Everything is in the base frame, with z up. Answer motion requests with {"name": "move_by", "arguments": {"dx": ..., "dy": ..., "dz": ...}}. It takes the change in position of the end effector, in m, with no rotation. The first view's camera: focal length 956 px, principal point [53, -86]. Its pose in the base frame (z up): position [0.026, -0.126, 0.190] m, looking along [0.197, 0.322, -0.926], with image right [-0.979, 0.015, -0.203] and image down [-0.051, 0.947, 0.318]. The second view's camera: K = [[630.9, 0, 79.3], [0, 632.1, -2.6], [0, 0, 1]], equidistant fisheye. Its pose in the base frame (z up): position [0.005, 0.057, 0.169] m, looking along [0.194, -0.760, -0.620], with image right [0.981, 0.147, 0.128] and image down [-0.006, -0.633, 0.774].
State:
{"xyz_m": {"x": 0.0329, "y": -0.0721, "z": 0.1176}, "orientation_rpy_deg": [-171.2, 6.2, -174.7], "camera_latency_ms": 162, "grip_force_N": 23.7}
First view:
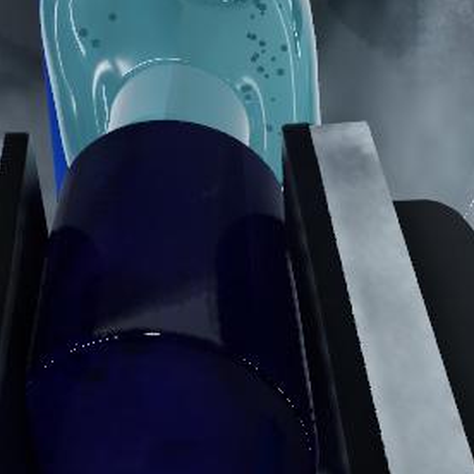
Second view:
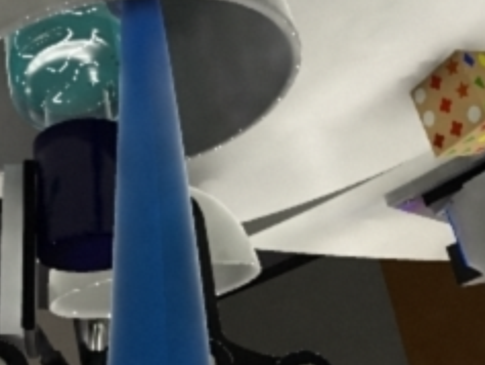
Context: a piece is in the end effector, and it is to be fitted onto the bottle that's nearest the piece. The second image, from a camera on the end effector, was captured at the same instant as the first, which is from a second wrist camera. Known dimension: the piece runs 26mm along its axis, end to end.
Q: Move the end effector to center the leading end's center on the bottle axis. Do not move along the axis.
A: {"name": "move_by", "arguments": {"dx": 0.0003, "dy": -0.0019, "dz": 0.0000}}
